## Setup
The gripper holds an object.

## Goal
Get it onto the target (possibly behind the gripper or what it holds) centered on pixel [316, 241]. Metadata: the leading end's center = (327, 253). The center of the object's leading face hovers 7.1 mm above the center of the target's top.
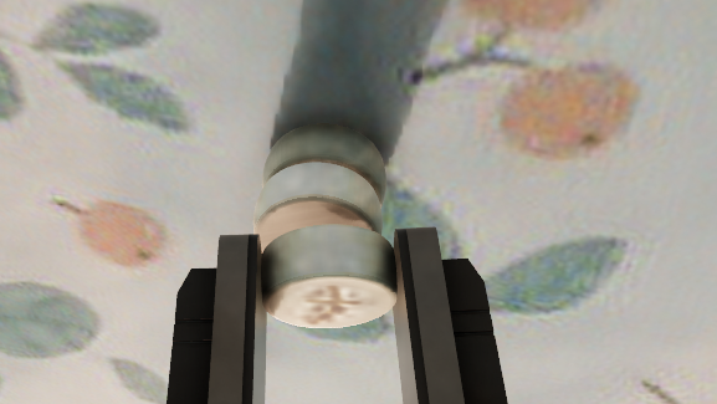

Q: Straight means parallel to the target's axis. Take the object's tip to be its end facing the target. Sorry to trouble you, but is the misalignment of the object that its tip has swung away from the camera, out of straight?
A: No
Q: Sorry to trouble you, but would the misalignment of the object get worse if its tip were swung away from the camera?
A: No
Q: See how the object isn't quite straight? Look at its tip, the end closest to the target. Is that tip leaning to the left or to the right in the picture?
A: Left
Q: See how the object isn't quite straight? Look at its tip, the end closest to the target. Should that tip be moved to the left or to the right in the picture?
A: Right
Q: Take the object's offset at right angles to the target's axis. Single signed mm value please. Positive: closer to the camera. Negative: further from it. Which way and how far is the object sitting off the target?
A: 4.9
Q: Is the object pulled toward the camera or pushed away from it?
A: pulled
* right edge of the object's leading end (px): (393, 251)
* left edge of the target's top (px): (253, 236)
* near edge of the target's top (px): (319, 196)
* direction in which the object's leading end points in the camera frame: [-0.02, -0.88, 0.47]
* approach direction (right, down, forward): [0.10, -0.72, 0.69]
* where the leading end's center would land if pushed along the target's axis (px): (329, 224)
